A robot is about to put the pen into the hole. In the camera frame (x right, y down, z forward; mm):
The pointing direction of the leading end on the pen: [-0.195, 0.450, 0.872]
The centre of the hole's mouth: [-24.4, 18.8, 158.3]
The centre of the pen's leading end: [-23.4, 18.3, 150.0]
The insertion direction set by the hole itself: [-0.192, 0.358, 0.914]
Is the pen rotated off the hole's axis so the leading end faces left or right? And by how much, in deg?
0°

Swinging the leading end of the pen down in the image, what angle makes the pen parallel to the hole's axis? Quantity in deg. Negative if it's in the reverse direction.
-6

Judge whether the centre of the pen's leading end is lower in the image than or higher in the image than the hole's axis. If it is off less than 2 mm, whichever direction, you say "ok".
Lower

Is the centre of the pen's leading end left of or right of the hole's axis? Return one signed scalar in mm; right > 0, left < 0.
-1
